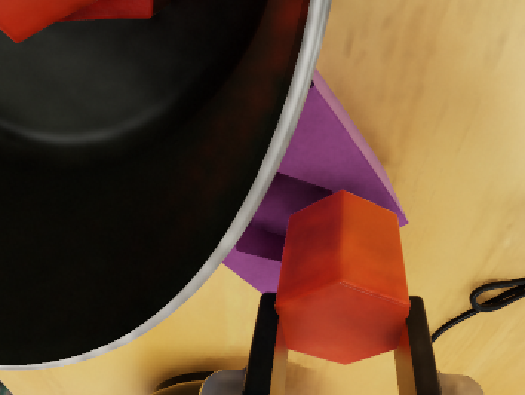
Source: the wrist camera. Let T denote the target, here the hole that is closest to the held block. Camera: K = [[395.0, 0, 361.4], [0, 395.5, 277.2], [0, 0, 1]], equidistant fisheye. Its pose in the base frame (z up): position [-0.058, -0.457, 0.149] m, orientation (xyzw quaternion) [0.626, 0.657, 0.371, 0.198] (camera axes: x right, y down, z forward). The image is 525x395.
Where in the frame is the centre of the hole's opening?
(281, 222)
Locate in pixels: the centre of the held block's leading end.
(343, 237)
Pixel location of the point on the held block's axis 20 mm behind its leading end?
(343, 278)
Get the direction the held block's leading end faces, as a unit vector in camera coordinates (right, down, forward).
[-0.03, -0.74, 0.67]
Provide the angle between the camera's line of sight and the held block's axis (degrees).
42
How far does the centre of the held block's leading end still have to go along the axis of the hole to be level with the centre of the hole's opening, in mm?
7.7 mm
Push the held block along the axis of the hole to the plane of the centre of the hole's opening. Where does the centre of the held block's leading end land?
(340, 223)
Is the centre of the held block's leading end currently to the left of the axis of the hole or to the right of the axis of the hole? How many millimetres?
20.8 mm right
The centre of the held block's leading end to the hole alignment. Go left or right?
Left
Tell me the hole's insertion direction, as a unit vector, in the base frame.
[0.00, 0.00, -1.00]
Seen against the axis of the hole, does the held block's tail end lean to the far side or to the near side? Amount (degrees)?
1 degree to the near side
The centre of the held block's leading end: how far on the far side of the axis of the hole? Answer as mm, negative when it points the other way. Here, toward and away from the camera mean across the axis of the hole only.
5.6
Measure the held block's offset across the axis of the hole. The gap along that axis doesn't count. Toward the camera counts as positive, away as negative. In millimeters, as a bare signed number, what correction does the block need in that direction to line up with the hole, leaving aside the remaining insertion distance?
5.6
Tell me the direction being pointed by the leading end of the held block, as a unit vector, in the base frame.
[-0.01, 0.18, -0.98]
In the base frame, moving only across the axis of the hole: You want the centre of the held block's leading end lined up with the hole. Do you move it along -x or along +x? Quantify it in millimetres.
1.6 mm -x
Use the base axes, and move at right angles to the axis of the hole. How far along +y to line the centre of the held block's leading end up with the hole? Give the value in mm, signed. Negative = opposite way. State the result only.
-21.5
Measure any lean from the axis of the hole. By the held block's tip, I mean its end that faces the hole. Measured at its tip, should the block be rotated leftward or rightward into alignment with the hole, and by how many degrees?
Leftward, 10°
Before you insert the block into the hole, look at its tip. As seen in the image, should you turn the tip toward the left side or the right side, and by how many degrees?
The left side, 10 degrees
